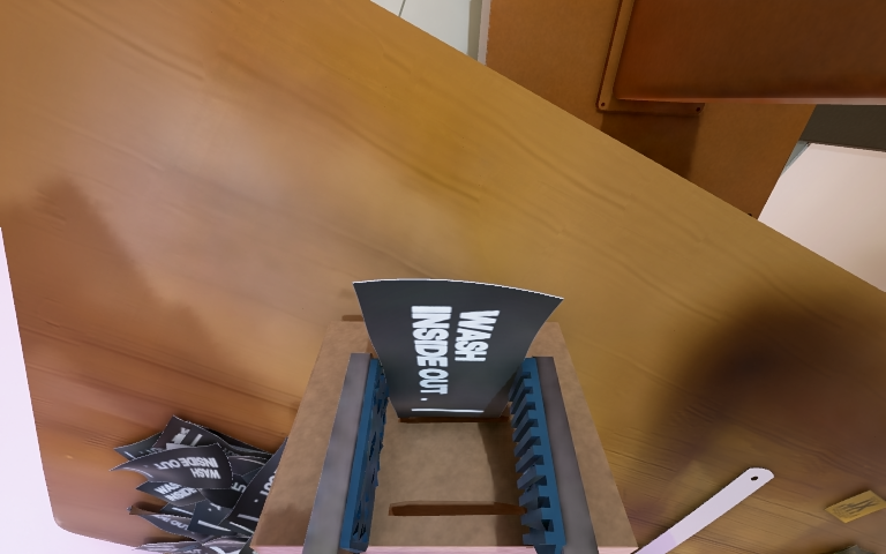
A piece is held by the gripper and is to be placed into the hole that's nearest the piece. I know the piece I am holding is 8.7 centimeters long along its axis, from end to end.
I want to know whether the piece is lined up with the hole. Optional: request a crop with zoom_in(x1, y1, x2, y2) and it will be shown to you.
zoom_in(260, 150, 630, 520)
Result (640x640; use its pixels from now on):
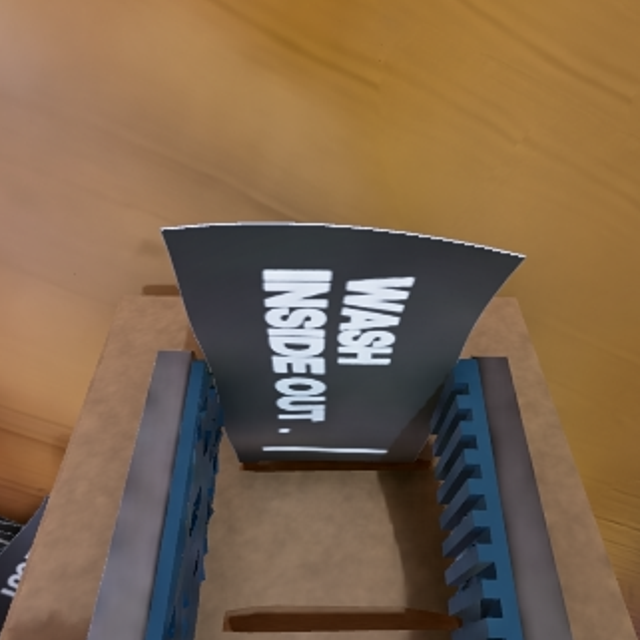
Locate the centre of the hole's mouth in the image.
x=336, y=461
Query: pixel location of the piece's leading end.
x=326, y=461
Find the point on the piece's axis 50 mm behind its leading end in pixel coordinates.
x=331, y=371
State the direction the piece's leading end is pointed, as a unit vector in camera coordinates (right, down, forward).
[0.00, 0.62, 0.79]
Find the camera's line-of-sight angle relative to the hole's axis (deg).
28°
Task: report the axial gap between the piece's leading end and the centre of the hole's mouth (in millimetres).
0 mm
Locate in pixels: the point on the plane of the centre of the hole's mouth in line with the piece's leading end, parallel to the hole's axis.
x=326, y=461
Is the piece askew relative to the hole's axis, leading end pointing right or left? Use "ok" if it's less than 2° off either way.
ok
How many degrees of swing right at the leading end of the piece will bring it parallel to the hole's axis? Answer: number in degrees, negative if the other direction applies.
1
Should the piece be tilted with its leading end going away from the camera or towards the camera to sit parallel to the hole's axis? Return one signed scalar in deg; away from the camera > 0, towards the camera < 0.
-12
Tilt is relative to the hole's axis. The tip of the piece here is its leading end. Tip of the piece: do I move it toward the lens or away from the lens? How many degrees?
Toward the lens, 12°
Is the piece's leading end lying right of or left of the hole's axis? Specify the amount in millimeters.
left, 2 mm
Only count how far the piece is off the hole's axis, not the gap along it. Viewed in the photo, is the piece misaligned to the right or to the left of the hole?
Left
